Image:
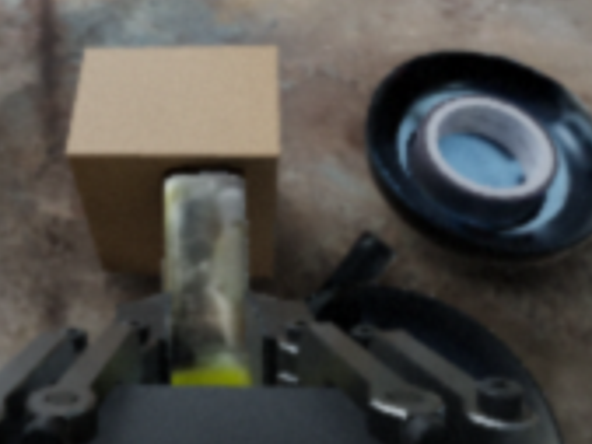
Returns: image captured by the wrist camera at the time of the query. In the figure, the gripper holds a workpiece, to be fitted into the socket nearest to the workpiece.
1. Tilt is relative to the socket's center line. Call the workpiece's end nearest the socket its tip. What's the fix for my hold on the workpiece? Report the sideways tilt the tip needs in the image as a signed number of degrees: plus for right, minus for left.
5°
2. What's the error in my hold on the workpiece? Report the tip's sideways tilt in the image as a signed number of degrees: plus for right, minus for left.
-5°
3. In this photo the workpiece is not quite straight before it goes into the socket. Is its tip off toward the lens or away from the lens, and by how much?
Toward the lens, 5°
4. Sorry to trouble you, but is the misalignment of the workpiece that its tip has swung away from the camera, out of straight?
No
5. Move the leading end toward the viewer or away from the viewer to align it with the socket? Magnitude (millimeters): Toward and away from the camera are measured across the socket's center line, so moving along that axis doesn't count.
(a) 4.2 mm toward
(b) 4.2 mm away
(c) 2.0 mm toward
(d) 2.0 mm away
b
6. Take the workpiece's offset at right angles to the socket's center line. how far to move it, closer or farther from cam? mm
farther, 4.2 mm
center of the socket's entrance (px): (203, 178)
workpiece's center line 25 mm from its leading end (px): (206, 254)
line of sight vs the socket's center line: 55°
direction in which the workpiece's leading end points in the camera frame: [0.00, -0.85, 0.52]
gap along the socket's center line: 4.0 mm
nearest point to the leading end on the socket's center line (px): (203, 189)
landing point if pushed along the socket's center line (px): (203, 171)
